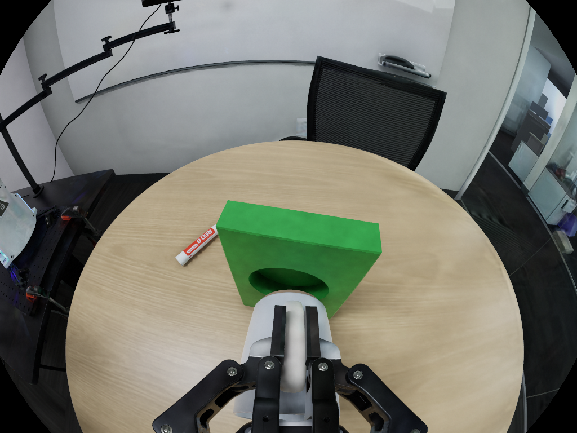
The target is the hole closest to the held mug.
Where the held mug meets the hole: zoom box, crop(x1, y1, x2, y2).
crop(200, 213, 420, 433)
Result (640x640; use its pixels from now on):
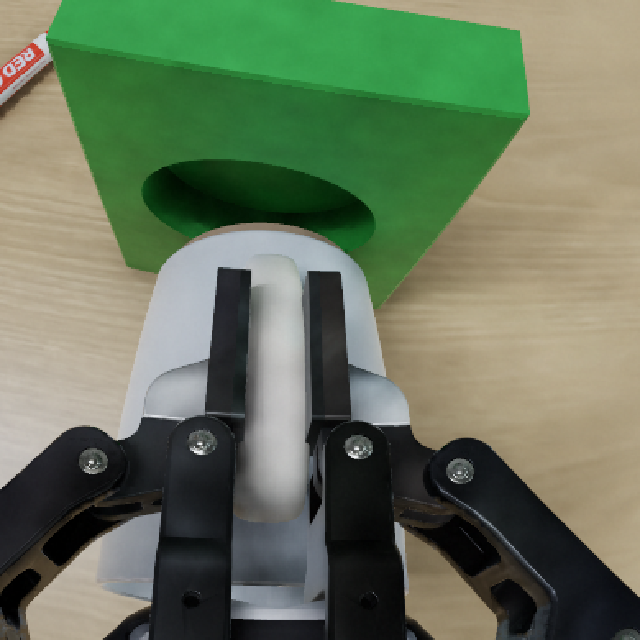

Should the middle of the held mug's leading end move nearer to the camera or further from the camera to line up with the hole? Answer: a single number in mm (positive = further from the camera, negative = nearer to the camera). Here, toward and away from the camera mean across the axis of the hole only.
-30.9

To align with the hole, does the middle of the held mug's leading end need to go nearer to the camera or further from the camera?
nearer

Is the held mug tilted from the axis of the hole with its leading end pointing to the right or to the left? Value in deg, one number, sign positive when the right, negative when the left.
-6.3

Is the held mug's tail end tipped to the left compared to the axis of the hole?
no

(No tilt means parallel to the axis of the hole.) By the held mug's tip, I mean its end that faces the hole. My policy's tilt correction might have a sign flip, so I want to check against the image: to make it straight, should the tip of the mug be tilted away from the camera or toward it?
The tip should be tilted toward the camera.

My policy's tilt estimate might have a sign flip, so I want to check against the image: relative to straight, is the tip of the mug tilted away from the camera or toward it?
The tip is tilted away from the camera.

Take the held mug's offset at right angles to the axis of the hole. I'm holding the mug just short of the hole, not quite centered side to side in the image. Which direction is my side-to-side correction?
Leftward.

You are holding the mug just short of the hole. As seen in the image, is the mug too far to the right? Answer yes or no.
Yes
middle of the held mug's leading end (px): (262, 278)
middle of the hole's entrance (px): (256, 217)
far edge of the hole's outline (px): (251, 256)
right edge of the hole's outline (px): (373, 234)
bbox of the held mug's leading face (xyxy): [171, 221, 352, 322]
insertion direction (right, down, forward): [0.16, -0.74, 0.66]
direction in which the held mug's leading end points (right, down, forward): [0.03, -0.53, 0.85]
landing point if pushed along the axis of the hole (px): (267, 249)
